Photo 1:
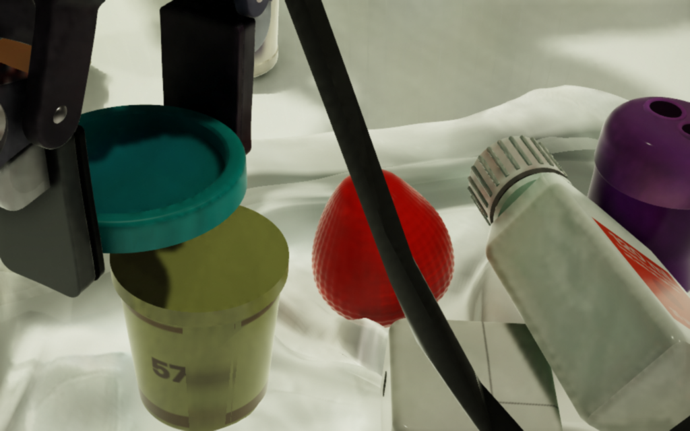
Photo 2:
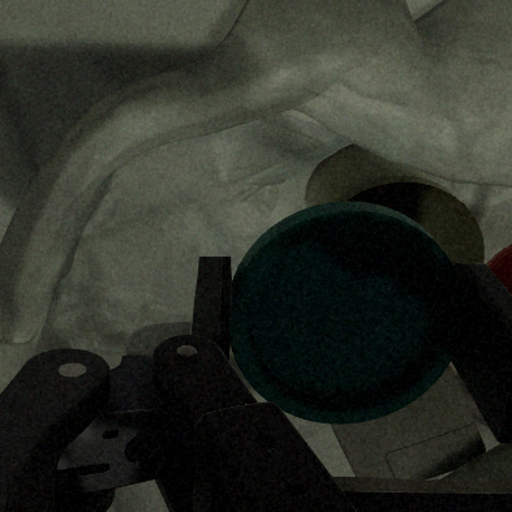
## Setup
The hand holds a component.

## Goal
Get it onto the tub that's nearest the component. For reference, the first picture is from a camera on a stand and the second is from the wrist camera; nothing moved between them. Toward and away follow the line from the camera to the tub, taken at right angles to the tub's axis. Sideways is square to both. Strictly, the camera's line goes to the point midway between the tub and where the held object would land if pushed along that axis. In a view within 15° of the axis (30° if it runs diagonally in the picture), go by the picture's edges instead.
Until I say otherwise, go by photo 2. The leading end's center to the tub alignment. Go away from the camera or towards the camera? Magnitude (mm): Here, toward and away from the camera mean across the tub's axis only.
Away, 12.0 mm
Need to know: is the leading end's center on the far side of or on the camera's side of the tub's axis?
Camera's side
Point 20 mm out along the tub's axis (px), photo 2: [415, 302]
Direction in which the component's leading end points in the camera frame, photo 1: [-0.01, 0.82, 0.58]
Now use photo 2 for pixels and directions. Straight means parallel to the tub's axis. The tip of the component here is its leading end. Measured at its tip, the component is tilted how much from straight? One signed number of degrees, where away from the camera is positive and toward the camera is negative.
+4°
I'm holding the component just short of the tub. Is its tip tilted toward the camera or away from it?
Away from the camera.
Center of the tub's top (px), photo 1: [200, 251]
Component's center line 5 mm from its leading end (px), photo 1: [132, 167]
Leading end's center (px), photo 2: [341, 309]
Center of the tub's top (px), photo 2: [396, 265]
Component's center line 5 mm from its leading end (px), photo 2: [345, 319]
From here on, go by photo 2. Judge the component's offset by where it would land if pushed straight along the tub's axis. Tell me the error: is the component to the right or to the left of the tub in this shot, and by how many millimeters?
To the left, 16.0 millimeters
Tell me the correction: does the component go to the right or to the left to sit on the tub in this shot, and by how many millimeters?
To the right, 16.0 millimeters
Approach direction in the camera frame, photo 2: [-0.02, -0.42, 0.91]
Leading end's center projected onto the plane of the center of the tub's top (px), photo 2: [322, 250]
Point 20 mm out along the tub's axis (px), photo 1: [199, 188]
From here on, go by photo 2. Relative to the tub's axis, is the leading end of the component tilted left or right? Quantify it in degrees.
Left, 1 degree
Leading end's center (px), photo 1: [135, 186]
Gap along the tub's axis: 30.9 mm
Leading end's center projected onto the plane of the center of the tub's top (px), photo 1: [142, 288]
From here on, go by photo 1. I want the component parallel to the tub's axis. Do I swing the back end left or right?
Right
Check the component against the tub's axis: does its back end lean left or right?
Left
